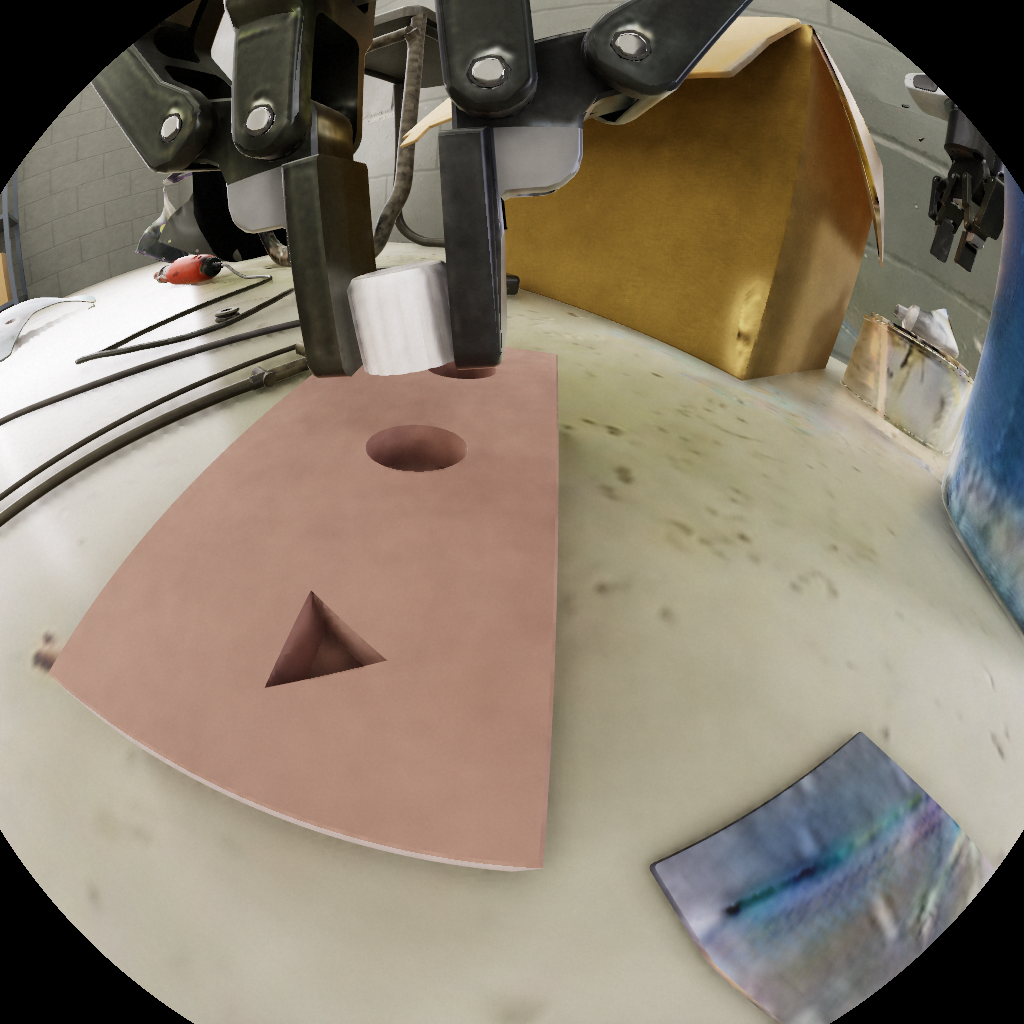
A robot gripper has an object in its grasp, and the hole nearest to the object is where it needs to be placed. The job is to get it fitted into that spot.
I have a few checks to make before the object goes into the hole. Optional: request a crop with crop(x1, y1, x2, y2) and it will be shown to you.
crop(270, 250, 550, 530)
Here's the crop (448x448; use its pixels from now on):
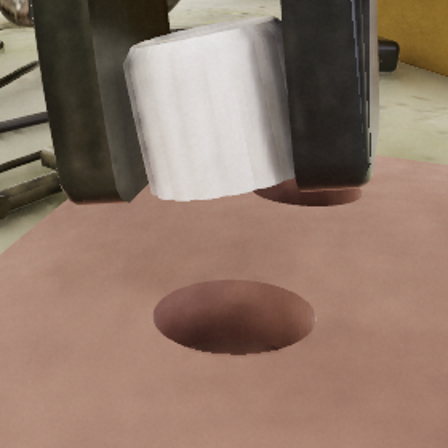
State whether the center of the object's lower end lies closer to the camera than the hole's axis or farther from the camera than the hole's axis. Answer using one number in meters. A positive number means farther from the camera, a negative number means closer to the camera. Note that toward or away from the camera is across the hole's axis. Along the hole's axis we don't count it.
-0.0003
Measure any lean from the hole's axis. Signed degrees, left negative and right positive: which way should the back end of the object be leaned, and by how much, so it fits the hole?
+12°
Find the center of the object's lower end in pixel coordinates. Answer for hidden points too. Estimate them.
[233, 171]
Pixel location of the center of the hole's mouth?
[233, 313]
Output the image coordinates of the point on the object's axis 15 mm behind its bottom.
[206, 39]
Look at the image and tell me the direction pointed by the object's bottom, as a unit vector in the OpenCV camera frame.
[0.10, 0.76, 0.64]
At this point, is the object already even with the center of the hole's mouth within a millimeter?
no
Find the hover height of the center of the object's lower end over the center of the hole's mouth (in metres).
0.0184 m
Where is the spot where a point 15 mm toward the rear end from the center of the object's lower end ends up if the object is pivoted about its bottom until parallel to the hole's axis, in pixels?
[236, 36]
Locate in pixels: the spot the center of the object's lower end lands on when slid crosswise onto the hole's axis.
[233, 170]
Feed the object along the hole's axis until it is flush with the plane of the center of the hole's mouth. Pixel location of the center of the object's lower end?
[233, 315]
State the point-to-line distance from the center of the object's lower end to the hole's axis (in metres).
0.0003 m
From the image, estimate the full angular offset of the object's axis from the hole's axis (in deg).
12°
